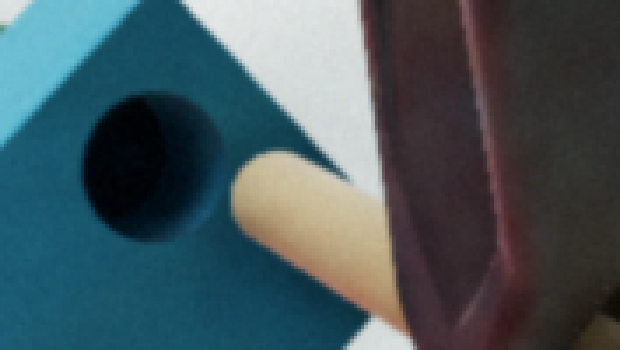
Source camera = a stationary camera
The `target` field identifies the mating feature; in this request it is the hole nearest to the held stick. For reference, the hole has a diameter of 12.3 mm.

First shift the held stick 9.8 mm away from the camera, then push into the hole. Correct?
No. That move goes the wrong way. Tilt the held stick's rear end 6 deg up in the image, pivoting on its leading end. Shift the held stick 9.8 mm towards the camera. Then push it straight in.
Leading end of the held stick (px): (272, 195)
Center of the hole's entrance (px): (155, 167)
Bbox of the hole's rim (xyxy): [81, 91, 226, 242]
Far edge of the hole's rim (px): (224, 185)
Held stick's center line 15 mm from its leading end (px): (342, 235)
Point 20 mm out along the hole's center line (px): (247, 191)
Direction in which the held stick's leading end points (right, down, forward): [-0.46, -0.21, 0.86]
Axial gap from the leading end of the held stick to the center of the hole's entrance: 1.9 mm
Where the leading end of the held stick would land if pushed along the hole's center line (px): (264, 193)
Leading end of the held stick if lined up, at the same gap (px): (163, 169)
